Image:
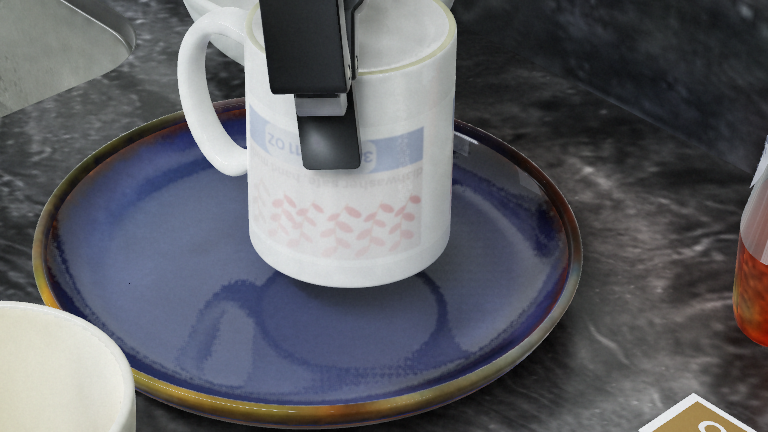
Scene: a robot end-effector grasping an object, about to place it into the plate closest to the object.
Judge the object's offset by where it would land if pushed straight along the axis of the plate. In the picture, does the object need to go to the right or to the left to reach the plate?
It needs to go to the left.
